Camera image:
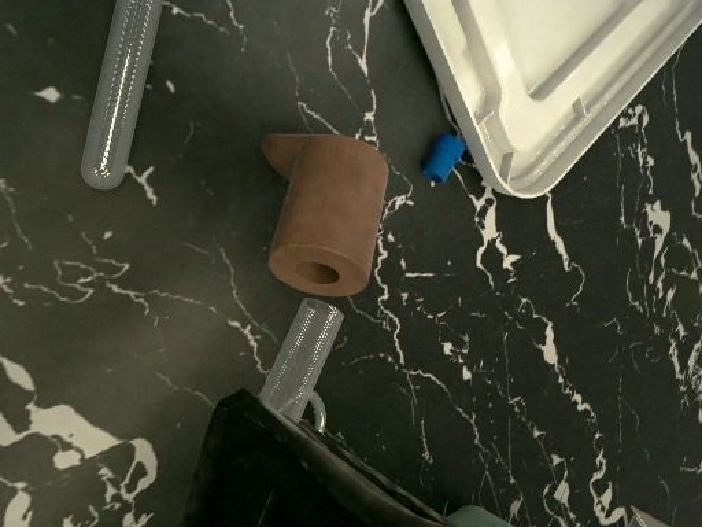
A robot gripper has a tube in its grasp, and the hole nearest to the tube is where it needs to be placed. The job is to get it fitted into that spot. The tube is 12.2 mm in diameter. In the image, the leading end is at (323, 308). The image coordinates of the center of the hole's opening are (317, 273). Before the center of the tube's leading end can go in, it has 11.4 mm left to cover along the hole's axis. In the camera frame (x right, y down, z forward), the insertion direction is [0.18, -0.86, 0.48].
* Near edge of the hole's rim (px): (319, 263)
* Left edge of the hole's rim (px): (295, 268)
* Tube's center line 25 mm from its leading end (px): (285, 394)
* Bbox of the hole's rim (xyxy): [295, 261, 339, 284]
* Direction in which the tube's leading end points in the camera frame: [0.37, -0.85, 0.37]
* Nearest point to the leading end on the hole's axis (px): (309, 309)
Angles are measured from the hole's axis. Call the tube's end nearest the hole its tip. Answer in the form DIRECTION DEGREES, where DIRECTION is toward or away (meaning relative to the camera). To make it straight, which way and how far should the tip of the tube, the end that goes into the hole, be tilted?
away 7
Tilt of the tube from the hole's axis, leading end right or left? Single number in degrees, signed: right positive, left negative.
+11
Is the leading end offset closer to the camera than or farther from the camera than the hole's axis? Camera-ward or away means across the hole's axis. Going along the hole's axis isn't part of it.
Closer
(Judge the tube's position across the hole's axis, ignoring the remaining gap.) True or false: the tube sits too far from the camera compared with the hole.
False
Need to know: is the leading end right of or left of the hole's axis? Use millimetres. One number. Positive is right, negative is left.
+3.9
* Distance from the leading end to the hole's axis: 4.5 mm
